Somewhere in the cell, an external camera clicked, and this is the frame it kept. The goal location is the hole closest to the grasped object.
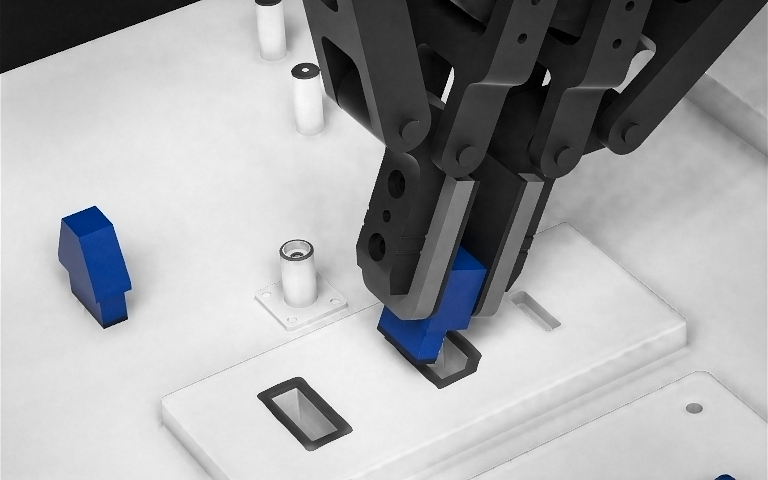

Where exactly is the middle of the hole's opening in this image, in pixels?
(438, 351)
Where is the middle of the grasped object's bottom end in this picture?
(408, 345)
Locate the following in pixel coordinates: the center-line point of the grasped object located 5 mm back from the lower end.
(415, 327)
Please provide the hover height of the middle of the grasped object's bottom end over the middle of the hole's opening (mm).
5.2 mm
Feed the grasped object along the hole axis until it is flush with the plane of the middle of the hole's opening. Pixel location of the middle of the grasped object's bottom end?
(409, 362)
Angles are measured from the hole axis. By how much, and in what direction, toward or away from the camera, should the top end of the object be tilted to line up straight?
12.5° toward the camera
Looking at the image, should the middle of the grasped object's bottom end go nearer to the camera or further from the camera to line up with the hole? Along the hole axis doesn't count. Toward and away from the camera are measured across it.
Further
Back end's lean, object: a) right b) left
a
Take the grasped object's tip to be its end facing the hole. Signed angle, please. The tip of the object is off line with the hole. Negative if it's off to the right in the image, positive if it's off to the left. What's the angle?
19.7°
